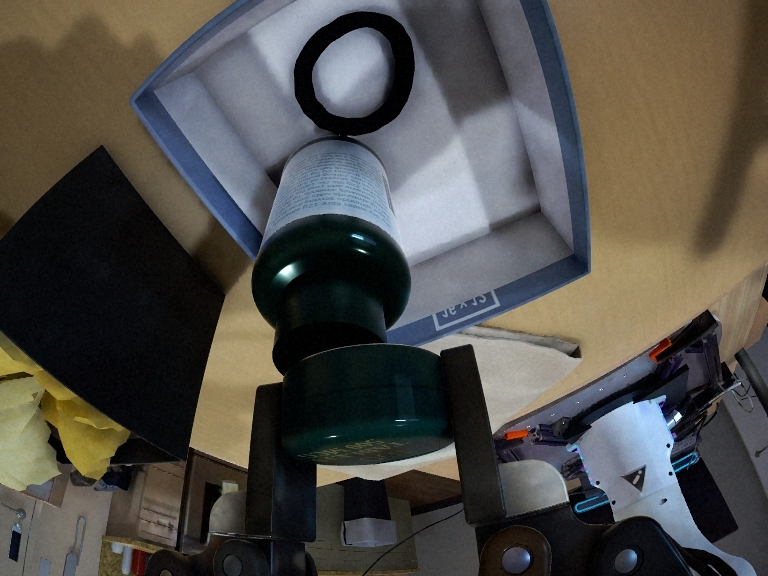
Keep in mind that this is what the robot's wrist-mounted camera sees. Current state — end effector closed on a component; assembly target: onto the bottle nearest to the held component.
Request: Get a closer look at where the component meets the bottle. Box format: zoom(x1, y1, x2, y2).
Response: zoom(230, 230, 510, 510)
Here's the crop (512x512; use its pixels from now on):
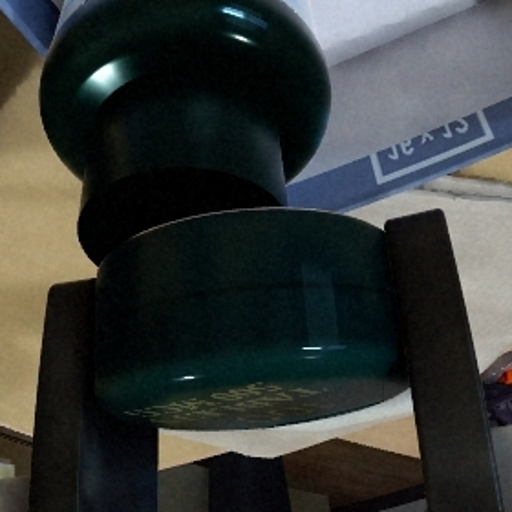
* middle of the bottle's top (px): (184, 238)
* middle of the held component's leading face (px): (248, 274)
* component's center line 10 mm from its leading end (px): (255, 347)
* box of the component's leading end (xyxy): [96, 204, 397, 320]
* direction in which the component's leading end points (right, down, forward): [-0.11, -0.81, 0.58]
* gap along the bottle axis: 9.2 mm
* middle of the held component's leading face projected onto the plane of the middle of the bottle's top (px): (244, 219)

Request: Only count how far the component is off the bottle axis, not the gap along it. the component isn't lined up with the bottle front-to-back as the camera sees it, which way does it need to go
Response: back, away from the camera

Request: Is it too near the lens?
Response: Yes

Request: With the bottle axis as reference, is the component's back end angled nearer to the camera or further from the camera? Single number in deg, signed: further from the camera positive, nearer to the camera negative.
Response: 11

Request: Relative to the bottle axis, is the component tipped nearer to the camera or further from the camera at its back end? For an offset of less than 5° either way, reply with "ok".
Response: further

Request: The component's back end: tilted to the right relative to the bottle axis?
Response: yes

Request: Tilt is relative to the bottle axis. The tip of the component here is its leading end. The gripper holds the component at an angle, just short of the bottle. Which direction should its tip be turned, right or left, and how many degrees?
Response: Right, 2 degrees

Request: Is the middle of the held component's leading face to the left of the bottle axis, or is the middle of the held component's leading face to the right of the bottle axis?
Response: right

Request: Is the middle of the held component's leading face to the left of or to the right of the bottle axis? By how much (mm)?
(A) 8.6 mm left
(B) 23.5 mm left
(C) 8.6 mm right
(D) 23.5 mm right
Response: C
